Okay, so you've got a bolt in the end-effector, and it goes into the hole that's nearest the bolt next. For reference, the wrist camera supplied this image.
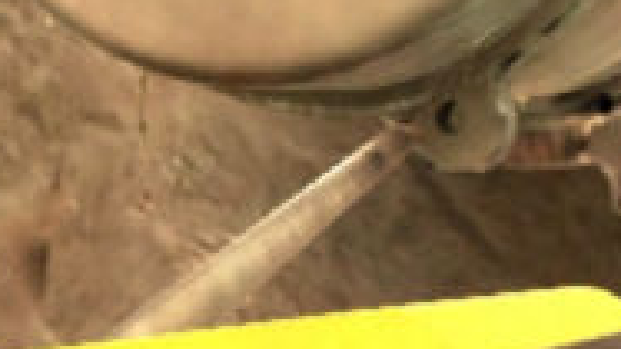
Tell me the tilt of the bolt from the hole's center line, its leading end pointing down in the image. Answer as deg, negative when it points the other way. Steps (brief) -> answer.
Leading end at [406, 134]
50 mm back along its center line: [352, 178]
If it were straight, that would be at [308, 146]
The difference has a component of 31.6 px down in the image
At about 7.29 px/mm, that's 31.6 / 7.29 = 4.3 mm
Its back end leans asin(4.3 / 50) = 5° that way, so its leading end points up in the image
So: -5
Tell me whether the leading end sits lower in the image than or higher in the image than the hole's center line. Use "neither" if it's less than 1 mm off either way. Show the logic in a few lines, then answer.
Leading end at [406, 134], hole at [452, 118]
Gap along the axis ≈ 3.8 mm
Pushed straight in, it lands at [412, 133]
Its miss has a component of 15.5 px down in the image
Scale that way ≈ 5.92 px/mm
Offset = 15.5 / 5.92 = 2.6 mm
So: Lower
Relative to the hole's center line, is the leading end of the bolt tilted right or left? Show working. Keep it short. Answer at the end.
Leading end at [406, 134]
50 mm back along its center line: [352, 178]
If it were straight, that would be at [308, 146]
The difference has a component of 42.8 px right
At about 6.92 px/mm, that's 42.8 / 6.92 = 6.2 mm
Its back end leans asin(6.2 / 50) = 7° that way, so its leading end points left
So: Left
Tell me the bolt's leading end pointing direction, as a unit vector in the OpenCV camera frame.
[0.15, -0.19, 0.97]
